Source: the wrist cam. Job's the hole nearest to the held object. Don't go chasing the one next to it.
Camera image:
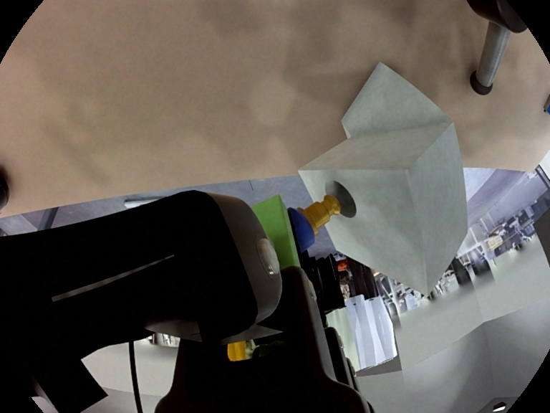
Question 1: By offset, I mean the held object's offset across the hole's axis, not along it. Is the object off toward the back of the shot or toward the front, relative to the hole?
Toward the front
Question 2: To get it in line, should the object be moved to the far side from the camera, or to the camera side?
To the far side from the camera, 2.1 mm.
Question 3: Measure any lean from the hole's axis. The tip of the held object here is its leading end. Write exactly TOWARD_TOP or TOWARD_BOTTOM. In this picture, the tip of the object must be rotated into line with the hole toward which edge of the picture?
TOWARD_TOP
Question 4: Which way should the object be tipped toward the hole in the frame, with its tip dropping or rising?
rising
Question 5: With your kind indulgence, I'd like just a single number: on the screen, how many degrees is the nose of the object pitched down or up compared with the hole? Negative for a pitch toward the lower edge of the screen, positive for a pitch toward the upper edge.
-2°
